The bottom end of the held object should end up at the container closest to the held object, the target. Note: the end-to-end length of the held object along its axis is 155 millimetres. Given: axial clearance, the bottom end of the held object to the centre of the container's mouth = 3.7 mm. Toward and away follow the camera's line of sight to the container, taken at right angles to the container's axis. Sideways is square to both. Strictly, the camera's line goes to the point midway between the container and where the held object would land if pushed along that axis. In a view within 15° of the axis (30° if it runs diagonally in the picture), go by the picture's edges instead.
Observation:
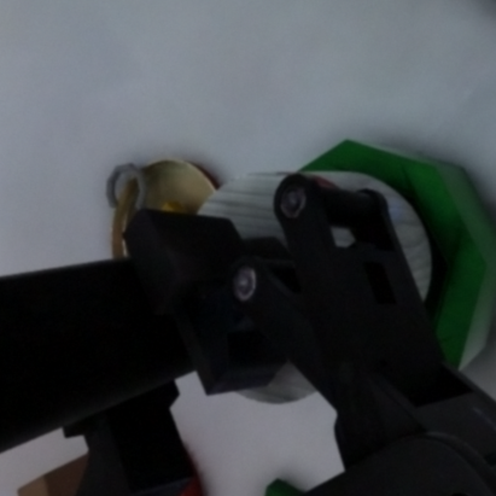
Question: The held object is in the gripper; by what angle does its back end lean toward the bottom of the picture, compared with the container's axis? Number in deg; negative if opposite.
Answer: 0
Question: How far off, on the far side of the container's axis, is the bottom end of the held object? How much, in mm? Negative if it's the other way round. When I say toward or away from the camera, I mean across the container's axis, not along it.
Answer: -3.2
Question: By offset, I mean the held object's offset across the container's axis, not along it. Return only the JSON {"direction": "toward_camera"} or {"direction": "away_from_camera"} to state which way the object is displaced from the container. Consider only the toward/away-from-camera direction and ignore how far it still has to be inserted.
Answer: {"direction": "toward_camera"}
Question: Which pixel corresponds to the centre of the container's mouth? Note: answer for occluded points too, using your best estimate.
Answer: (356, 270)
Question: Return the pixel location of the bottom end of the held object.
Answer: (356, 258)
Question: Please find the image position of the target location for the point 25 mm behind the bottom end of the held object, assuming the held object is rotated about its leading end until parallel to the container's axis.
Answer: (311, 271)
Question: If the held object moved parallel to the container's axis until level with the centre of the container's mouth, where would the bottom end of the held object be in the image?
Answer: (362, 256)
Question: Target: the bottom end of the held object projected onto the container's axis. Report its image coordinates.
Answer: (351, 272)
